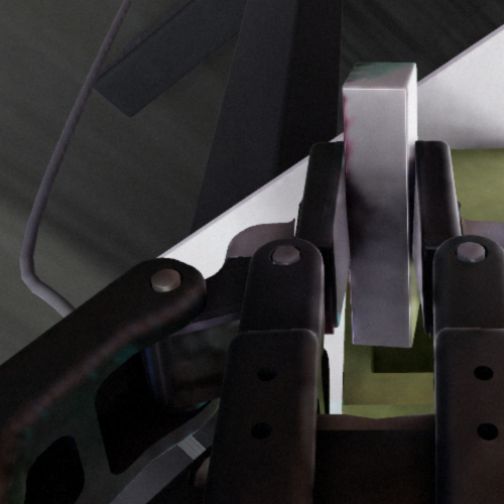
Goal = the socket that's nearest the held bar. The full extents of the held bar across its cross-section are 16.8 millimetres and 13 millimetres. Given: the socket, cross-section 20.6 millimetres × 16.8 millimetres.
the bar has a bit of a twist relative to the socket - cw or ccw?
cw
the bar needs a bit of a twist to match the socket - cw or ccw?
ccw
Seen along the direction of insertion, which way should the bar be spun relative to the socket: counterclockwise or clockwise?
It should be spun counterclockwise.
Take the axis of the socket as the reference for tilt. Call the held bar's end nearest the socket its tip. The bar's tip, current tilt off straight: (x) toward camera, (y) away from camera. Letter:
x
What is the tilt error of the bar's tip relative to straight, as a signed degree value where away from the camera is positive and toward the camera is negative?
-15°
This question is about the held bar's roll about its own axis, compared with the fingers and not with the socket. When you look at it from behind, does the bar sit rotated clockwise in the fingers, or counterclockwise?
clockwise
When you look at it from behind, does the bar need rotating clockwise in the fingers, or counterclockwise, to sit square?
counterclockwise
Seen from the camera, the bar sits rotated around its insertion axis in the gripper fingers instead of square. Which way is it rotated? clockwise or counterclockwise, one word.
clockwise
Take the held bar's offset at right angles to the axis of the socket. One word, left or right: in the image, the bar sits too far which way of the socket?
left
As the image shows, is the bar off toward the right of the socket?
No
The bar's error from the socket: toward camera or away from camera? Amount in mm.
Toward camera, 2 mm.
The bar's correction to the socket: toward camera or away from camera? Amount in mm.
Away from camera, 2 mm.
